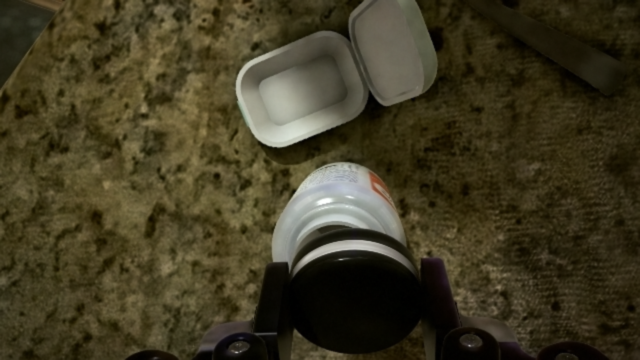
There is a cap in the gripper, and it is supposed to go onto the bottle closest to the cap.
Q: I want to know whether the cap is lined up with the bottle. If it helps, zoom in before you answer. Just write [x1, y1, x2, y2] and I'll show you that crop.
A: [220, 100, 480, 360]
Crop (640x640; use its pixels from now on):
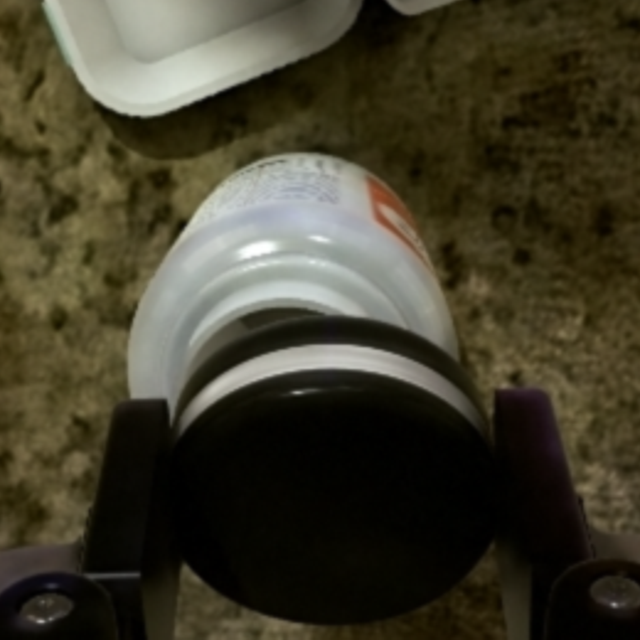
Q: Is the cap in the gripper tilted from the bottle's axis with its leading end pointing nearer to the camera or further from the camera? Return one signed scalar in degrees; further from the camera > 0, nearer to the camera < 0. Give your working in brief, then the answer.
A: If it were straight, the cap would be seen about 17° from end-on
It's seen about 44° from end-on
Its back end leans 44 - 17 = 27° further from the camera, so its leading end points nearer to the camera
Answer: -27
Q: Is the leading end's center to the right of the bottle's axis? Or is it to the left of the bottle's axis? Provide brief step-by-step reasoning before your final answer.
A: Leading end at [329, 435], bottle at [286, 414]
Gap along the axis ≈ 10.3 mm
Pushed straight on, it lands at [330, 412]
Its miss has a component of 43.8 px to the right
Scale that way ≈ 7.47 px/mm
Offset = 43.8 / 7.47 = 5.9 mm
Answer: Right
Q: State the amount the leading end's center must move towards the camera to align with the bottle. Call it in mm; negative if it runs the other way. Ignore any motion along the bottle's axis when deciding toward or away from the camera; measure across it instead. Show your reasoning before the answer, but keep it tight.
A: Leading end at [329, 435], bottle at [286, 414]
Gap along the axis ≈ 10.3 mm
Pushed straight on, it lands at [330, 412]
Its miss has a component of 4.2 px nearer to the camera
Scale that way ≈ 7.24 px/mm
Offset = 4.2 / 7.24 = 0.6 mm
Answer: -0.6
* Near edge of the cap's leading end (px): [342, 312]
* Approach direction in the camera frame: [0.06, -0.13, 0.99]
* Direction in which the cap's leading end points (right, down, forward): [0.04, -0.56, 0.83]
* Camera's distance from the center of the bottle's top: 19.0 cm
